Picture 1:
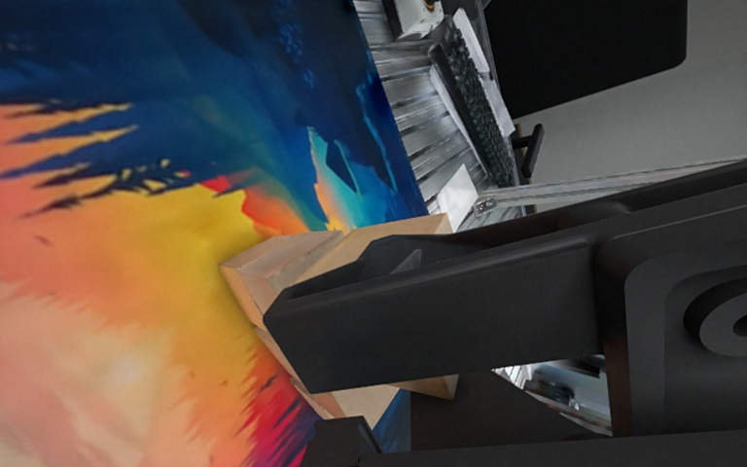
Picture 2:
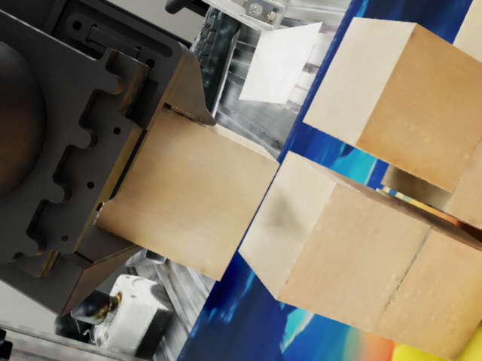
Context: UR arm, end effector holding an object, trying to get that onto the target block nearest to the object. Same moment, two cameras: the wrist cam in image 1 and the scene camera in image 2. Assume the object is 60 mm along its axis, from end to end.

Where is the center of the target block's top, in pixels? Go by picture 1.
(329, 291)
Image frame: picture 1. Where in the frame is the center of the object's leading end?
(347, 295)
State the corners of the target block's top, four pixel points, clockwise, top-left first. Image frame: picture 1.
(265, 278), (341, 228), (375, 301), (315, 361)
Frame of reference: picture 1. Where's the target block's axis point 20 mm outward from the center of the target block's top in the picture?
(348, 296)
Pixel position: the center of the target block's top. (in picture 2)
(282, 220)
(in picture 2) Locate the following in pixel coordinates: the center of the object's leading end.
(243, 209)
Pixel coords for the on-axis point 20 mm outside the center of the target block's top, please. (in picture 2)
(247, 206)
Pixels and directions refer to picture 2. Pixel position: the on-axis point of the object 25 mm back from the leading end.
(195, 186)
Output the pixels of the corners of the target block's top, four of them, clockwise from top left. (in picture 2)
(288, 149), (337, 182), (275, 300), (237, 251)
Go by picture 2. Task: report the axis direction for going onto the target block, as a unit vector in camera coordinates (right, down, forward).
[0.84, 0.36, 0.40]
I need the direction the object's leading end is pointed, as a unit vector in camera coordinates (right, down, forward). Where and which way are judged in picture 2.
[0.89, 0.43, 0.17]
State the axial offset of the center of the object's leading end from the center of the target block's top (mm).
22.2
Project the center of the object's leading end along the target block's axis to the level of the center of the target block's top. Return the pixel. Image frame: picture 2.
(281, 224)
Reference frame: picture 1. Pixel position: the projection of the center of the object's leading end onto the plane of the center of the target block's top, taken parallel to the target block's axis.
(326, 290)
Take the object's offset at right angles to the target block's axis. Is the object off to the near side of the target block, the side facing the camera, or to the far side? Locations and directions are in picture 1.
near
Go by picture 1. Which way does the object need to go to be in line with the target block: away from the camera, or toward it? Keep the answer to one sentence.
It needs to go away from the camera.
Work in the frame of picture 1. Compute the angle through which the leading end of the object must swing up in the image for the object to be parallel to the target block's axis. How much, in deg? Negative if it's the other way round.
10
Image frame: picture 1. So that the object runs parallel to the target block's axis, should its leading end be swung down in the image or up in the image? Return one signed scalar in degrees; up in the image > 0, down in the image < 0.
10
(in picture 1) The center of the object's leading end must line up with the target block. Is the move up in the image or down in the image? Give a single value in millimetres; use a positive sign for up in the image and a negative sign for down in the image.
-0.3
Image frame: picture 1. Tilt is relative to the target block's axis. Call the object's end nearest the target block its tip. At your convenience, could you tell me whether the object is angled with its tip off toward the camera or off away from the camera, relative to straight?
Toward
